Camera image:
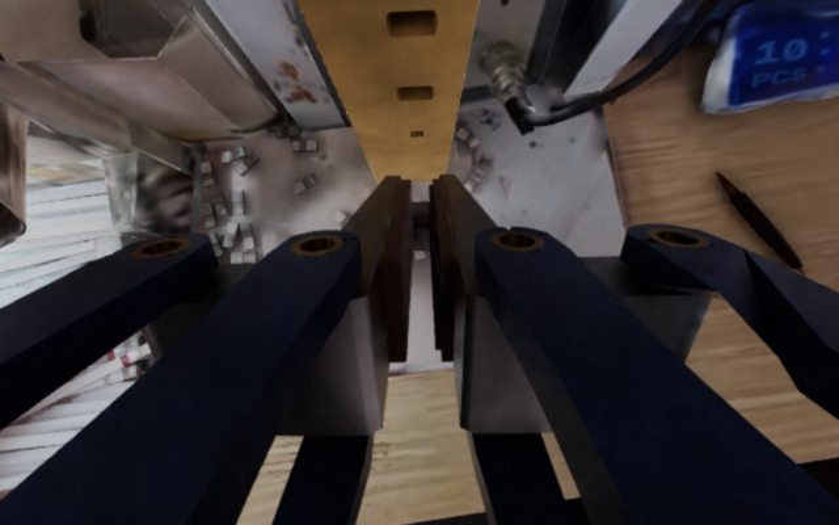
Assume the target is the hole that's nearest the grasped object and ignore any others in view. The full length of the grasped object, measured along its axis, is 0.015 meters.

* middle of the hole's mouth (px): (415, 93)
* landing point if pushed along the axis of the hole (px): (414, 87)
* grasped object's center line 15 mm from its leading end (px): (421, 250)
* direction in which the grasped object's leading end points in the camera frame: [-0.04, -1.00, 0.00]
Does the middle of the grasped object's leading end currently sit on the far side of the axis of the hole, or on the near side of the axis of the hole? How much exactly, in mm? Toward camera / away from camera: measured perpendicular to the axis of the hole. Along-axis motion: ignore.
near side, 3.2 mm
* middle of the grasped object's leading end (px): (419, 202)
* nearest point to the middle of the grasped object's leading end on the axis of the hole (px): (419, 204)
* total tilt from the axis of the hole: 4°
